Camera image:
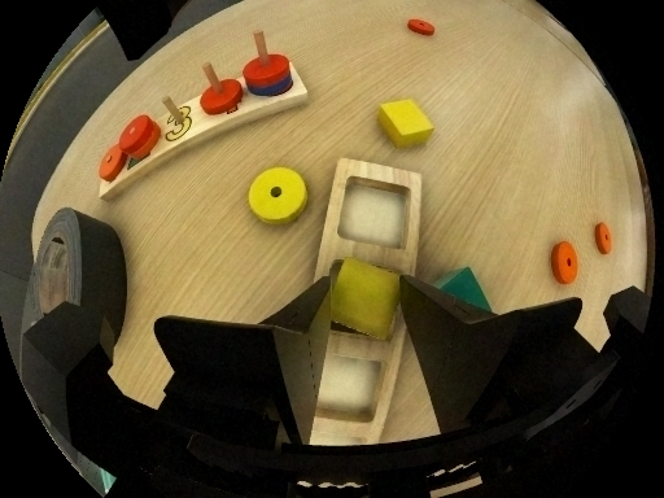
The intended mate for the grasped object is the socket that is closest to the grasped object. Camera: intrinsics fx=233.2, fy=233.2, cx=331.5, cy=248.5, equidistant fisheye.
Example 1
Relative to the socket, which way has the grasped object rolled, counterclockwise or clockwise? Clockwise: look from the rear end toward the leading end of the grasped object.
clockwise
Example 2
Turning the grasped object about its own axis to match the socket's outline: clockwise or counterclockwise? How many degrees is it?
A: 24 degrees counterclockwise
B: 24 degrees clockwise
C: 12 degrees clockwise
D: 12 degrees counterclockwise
D
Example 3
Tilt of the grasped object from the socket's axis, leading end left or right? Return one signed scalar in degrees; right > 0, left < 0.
1
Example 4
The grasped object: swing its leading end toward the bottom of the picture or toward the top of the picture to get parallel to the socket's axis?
up
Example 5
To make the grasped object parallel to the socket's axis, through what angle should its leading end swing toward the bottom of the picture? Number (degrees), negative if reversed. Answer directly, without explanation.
-8
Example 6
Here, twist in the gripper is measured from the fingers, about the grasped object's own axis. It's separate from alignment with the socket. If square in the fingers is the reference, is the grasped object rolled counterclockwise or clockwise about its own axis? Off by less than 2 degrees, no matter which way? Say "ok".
clockwise
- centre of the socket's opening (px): (362, 300)
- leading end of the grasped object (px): (363, 299)
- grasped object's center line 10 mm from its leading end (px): (365, 297)
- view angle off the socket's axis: 7 degrees
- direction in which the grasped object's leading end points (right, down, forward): [0.03, 0.33, 0.94]
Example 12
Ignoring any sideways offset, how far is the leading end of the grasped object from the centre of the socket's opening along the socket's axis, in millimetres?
Hard to tell from nearly end-on: roughly 0 to 11 mm. A look from the side would help.
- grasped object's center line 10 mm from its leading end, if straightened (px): (366, 299)
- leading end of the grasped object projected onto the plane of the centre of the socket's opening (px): (362, 299)
